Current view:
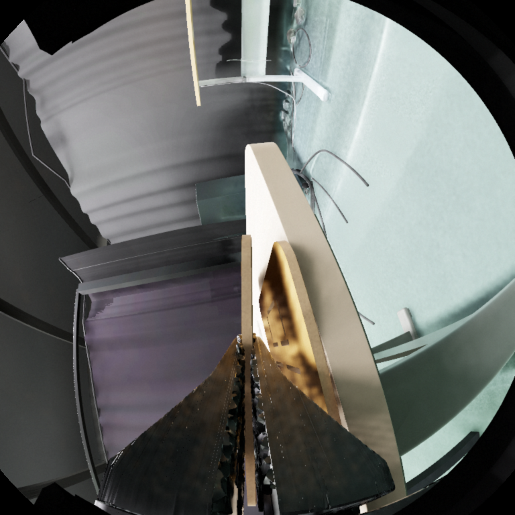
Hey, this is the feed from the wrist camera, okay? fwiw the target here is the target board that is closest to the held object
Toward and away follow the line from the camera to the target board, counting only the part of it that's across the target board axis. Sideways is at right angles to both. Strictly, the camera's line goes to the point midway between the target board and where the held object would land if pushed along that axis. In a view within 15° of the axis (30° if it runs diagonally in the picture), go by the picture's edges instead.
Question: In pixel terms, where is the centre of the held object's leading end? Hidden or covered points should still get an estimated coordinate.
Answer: (252, 363)
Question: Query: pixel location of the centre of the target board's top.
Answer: (289, 384)
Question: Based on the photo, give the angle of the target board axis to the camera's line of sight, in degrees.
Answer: 82°
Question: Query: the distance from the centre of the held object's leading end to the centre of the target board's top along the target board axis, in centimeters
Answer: 1.91 cm
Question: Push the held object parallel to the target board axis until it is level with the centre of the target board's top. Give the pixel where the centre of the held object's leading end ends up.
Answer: (279, 357)
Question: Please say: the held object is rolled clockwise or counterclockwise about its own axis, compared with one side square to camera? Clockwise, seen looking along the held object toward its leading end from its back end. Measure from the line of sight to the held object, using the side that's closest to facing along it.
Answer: Clockwise
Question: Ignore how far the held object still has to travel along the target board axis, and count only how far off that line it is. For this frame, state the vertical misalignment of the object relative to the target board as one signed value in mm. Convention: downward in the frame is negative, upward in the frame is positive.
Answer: +19.7 mm
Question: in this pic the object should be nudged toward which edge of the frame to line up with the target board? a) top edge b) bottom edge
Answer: b
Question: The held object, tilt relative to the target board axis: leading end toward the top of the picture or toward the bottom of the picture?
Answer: Down
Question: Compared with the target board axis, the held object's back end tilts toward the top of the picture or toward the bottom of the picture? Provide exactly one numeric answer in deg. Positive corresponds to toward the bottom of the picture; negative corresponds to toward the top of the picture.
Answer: -12
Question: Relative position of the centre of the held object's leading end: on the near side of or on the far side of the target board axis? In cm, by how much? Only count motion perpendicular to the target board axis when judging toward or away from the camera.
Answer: Unclear from this view: probably between 0.70 cm to the far side and 2.40 cm to the far side. A closer look or another angle would help.
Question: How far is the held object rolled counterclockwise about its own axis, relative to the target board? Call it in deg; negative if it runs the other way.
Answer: -9
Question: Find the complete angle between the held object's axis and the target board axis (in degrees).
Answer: 12°
